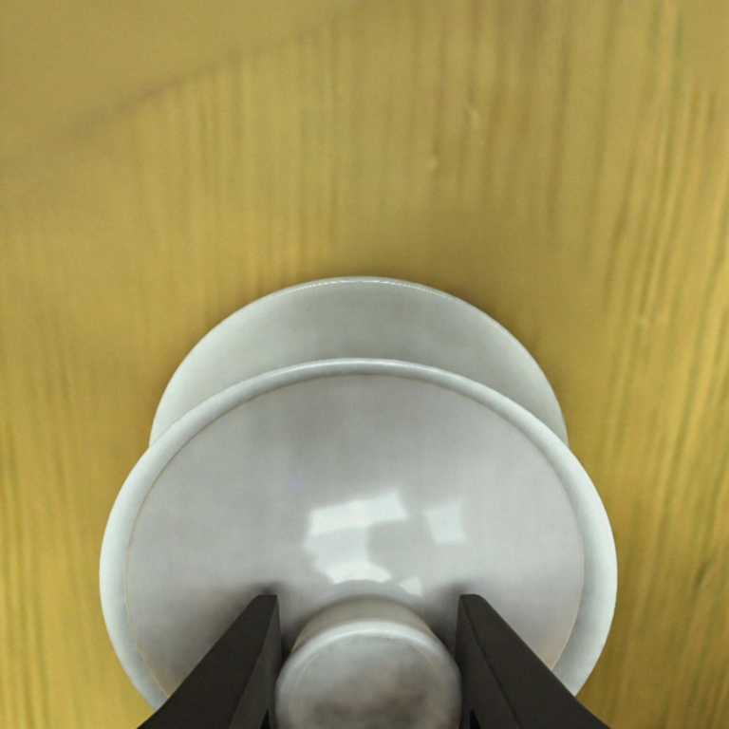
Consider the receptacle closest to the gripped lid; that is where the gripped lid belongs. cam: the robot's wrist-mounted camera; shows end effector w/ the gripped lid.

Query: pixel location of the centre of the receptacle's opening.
(357, 600)
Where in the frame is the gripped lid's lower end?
(357, 584)
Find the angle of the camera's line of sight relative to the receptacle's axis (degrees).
36
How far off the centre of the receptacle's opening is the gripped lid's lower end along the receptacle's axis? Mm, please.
3.1 mm
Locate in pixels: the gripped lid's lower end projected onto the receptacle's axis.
(357, 612)
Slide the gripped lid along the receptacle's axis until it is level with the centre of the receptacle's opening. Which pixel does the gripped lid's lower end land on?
(357, 574)
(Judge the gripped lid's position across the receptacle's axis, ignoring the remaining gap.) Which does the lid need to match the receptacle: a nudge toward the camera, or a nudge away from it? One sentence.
It needs a nudge away from the camera.
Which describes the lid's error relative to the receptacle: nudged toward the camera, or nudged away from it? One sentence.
It's nudged toward the camera.
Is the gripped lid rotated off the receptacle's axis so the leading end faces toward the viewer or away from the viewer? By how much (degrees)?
2° away
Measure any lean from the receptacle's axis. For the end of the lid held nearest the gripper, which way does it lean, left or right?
right
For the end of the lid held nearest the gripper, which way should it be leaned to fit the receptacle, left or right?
left
